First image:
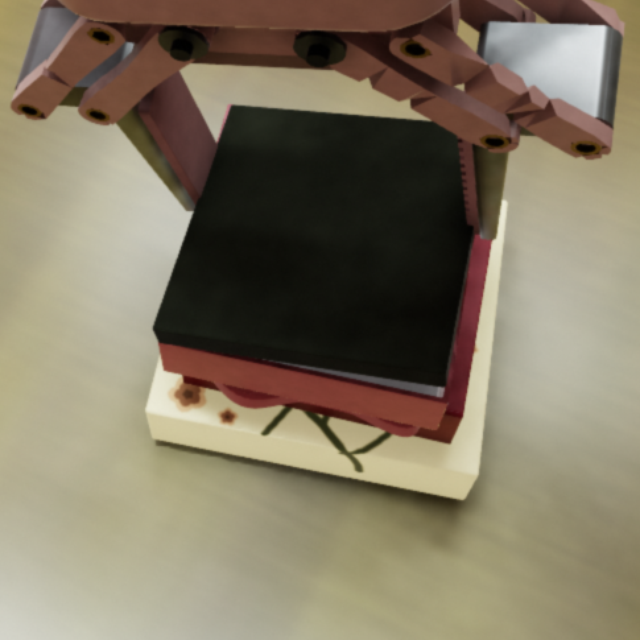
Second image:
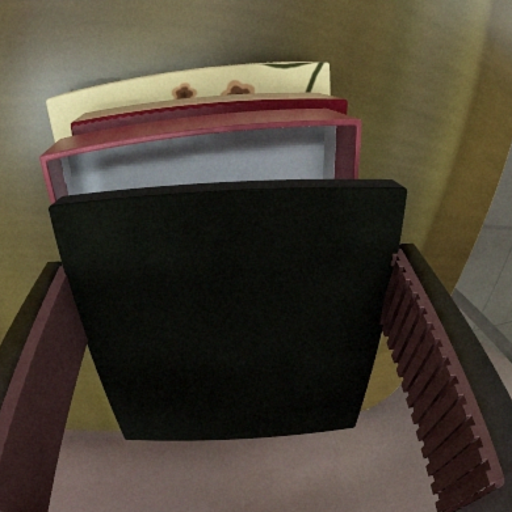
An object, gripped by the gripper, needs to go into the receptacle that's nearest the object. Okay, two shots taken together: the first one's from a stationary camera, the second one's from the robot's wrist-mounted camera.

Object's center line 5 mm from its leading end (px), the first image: (327, 230)
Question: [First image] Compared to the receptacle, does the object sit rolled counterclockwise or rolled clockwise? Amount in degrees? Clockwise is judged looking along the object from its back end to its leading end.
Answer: Clockwise, 1 degree
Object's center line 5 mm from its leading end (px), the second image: (235, 341)
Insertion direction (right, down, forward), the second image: [-0.20, -0.52, 0.83]
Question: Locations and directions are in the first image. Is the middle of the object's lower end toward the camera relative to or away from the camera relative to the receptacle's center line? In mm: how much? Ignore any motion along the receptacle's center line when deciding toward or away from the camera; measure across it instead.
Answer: Toward, 8 mm
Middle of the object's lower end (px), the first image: (329, 240)
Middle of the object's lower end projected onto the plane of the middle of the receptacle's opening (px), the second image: (224, 299)
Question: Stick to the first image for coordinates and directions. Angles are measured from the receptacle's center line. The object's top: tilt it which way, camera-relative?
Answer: Toward the camera.
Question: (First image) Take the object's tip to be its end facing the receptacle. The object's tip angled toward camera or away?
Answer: toward
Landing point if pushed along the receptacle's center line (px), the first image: (326, 264)
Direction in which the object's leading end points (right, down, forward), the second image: [-0.03, -0.48, 0.88]
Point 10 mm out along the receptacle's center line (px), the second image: (227, 298)
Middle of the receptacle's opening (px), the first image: (329, 241)
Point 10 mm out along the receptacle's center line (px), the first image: (331, 224)
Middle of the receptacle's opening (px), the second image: (220, 278)
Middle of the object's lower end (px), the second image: (234, 329)
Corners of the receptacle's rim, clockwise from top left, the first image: (231, 107), (484, 152), (444, 399), (162, 338)
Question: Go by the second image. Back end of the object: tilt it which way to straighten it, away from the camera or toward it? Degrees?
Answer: Away from the camera, 6°
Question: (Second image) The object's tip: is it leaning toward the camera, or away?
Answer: away
